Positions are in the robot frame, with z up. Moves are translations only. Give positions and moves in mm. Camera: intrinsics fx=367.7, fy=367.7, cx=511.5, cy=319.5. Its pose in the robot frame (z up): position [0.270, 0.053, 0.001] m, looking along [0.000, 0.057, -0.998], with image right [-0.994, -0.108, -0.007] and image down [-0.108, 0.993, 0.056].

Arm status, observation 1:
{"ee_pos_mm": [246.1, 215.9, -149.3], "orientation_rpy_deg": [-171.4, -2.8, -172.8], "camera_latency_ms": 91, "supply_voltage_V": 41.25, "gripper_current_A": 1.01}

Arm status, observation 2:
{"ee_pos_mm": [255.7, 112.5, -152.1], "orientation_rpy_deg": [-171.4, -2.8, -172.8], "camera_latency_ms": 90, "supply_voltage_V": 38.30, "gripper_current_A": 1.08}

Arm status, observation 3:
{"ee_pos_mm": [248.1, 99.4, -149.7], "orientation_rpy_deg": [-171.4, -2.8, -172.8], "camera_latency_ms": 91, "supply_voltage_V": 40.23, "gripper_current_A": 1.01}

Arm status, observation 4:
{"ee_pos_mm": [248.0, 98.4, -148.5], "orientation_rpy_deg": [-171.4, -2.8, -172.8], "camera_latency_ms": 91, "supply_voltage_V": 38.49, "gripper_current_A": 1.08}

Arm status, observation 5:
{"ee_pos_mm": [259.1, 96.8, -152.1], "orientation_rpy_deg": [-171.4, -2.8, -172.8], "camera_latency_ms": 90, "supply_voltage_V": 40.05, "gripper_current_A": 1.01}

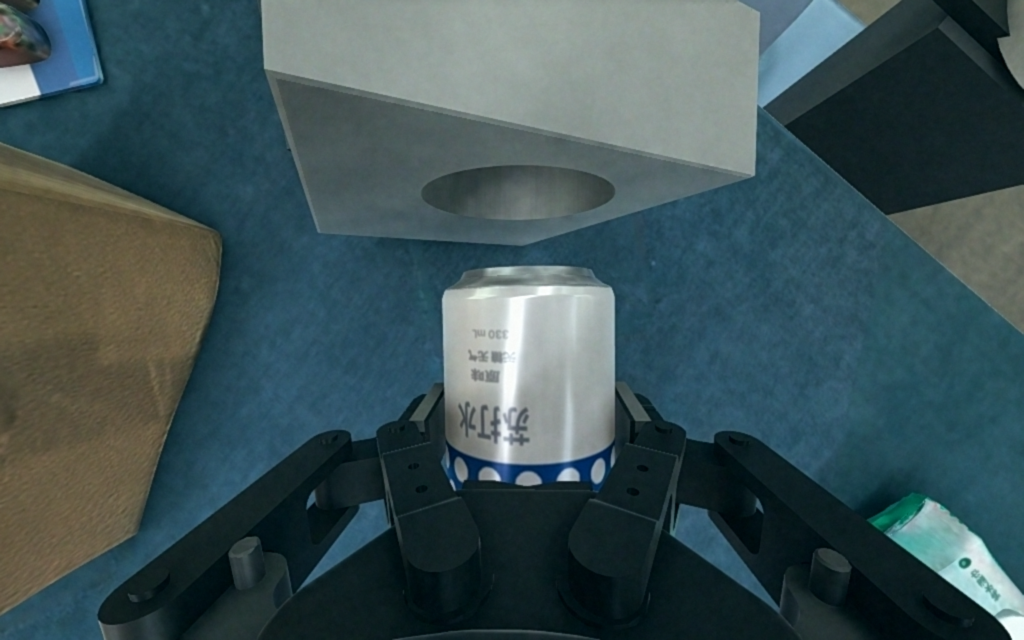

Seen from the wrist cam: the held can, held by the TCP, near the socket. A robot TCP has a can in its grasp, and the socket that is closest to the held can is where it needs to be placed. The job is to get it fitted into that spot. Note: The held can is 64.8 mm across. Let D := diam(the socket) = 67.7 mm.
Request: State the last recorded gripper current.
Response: 1.01 A
